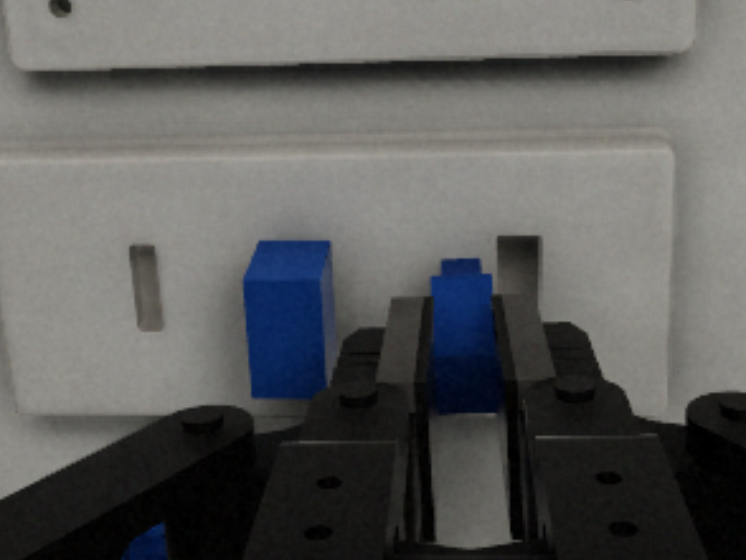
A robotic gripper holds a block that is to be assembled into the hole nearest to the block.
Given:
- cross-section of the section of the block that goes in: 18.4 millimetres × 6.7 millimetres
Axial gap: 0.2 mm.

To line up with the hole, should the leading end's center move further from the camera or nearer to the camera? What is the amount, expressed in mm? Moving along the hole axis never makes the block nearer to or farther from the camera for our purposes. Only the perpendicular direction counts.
Nearer, 3 mm
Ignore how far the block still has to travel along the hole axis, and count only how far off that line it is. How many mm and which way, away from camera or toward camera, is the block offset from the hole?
3 mm away from the camera.
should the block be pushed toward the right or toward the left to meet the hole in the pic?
toward the right
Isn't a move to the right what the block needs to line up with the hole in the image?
Yes
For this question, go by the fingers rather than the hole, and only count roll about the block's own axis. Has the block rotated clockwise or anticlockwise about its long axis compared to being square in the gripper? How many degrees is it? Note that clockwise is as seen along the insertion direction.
Anticlockwise, 0.4°
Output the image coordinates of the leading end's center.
(463, 308)
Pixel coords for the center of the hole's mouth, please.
(520, 289)
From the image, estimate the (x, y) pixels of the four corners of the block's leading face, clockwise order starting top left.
(440, 259), (480, 257), (485, 356), (446, 357)
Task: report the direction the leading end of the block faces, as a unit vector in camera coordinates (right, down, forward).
[0.08, -0.29, 0.95]
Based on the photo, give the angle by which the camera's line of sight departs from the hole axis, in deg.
25.7°
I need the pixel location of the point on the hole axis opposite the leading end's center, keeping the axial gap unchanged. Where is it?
(520, 289)
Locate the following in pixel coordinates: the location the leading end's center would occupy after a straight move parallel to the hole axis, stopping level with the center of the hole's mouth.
(463, 308)
